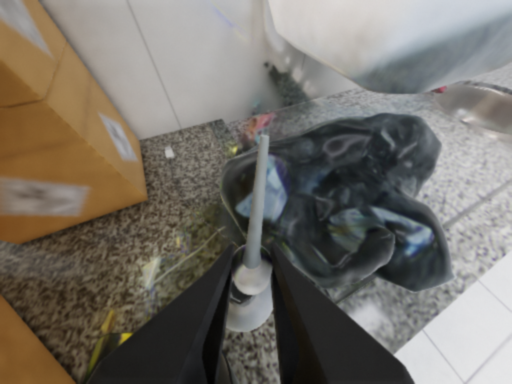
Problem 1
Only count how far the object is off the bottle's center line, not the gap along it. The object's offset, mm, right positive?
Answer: 7.8 mm
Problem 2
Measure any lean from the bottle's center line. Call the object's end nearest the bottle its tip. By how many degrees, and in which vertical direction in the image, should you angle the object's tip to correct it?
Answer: 11° up
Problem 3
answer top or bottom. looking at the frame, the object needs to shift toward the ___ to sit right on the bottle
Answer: bottom
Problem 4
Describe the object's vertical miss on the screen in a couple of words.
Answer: Too far up
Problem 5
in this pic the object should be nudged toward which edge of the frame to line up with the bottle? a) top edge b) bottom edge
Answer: b
